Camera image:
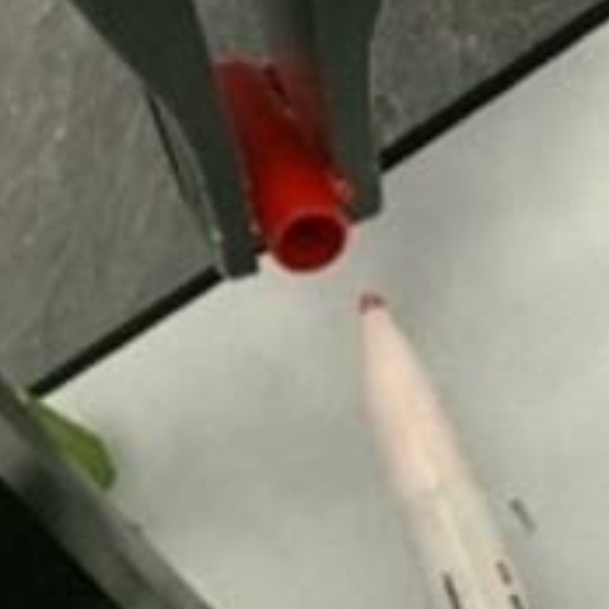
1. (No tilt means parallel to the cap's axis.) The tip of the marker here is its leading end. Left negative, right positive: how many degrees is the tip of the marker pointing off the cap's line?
8°
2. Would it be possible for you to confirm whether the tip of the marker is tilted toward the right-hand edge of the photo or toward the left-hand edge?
It is tilted toward the right-hand edge.
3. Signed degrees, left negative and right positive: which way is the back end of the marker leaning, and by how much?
-8°
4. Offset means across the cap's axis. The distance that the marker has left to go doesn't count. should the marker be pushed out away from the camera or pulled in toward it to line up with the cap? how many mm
pulled in toward the camera, 7 mm
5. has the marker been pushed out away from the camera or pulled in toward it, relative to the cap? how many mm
pushed out away from the camera, 7 mm
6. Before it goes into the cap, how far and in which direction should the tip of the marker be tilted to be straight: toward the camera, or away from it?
6° away from the camera
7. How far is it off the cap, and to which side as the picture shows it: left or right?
3 mm to the right
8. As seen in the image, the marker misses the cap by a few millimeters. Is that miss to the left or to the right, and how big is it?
To the right, 3 mm
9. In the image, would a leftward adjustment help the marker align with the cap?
Yes
